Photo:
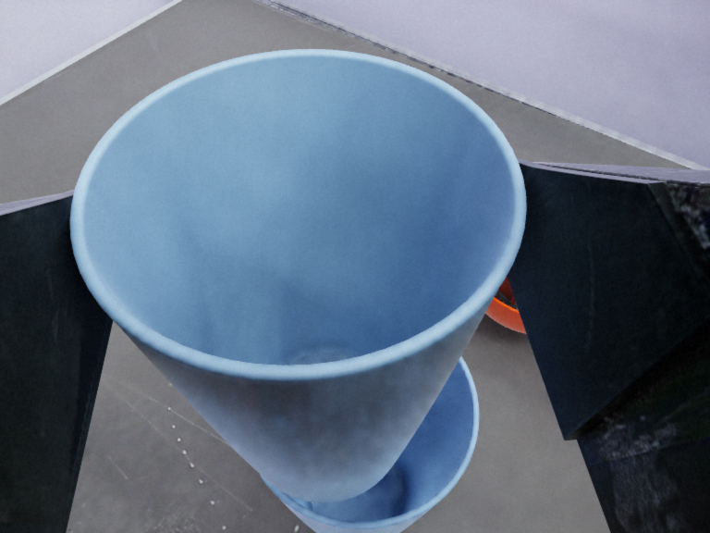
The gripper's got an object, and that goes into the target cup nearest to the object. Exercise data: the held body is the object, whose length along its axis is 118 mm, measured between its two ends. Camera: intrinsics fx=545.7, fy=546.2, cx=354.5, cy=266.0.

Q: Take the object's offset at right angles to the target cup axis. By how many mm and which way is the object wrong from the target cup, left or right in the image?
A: 12.5 mm left
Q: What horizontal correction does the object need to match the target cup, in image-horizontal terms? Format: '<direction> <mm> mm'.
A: right 12.5 mm
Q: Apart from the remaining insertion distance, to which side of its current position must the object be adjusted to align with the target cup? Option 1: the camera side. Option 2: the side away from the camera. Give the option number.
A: 2
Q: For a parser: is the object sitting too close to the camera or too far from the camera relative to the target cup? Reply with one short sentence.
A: It is too close to the camera.
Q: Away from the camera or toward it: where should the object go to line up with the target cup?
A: Away from it
